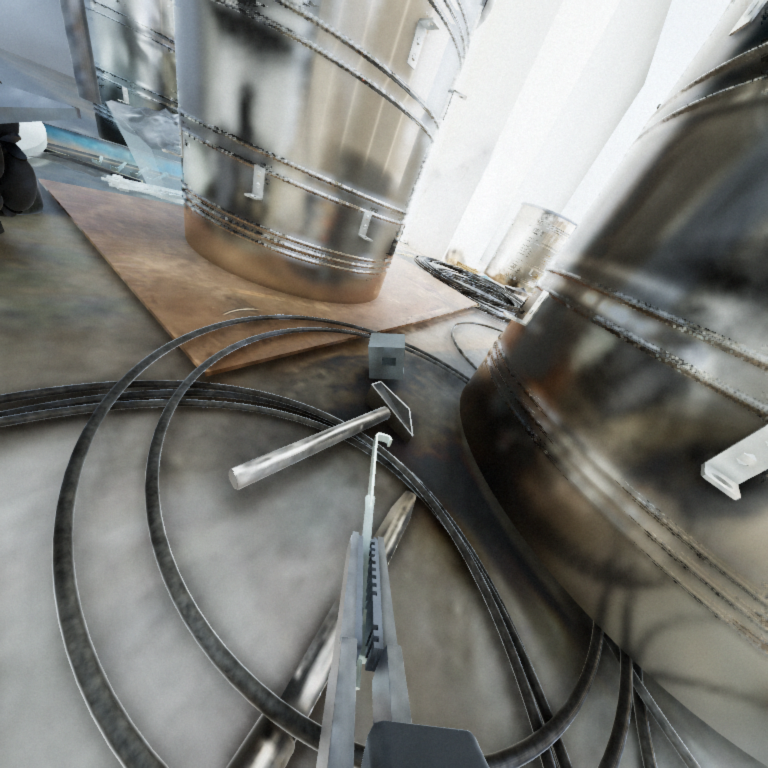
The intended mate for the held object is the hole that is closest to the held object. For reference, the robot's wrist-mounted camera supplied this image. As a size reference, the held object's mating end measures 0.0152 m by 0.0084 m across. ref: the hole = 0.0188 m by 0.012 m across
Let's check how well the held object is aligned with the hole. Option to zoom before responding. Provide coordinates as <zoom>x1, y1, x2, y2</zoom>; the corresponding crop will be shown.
<zoom>290, 310, 490, 510</zoom>
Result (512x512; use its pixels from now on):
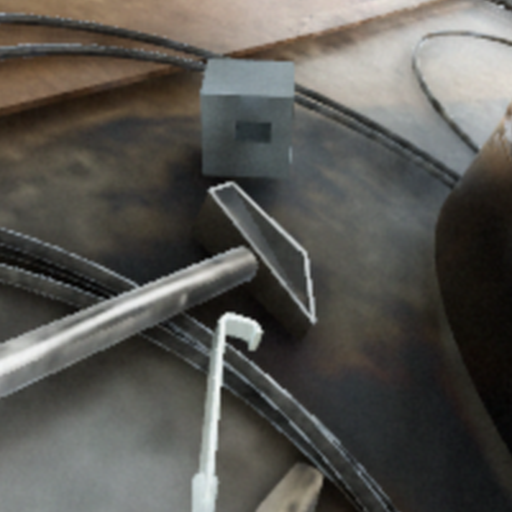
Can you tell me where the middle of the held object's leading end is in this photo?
(237, 324)
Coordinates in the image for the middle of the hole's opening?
(252, 132)
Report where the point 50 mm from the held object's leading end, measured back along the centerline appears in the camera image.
(230, 445)
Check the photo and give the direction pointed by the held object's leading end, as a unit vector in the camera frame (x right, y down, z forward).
[0.03, -0.51, 0.86]
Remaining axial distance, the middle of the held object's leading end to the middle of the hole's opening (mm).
Hard to tell from this far: probably 120 to 156 mm. A closer look would settle it.
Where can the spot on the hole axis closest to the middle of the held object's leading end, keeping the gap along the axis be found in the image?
(235, 327)
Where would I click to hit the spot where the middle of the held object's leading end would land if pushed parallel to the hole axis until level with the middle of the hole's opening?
(253, 129)
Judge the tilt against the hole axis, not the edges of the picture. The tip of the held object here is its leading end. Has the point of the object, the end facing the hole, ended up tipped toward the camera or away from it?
Away from it
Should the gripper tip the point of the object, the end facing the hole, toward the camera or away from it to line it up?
Toward the camera
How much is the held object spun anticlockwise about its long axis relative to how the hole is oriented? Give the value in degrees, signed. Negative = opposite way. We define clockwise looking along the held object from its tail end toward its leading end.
-17.7
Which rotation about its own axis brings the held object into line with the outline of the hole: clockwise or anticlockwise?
Anticlockwise
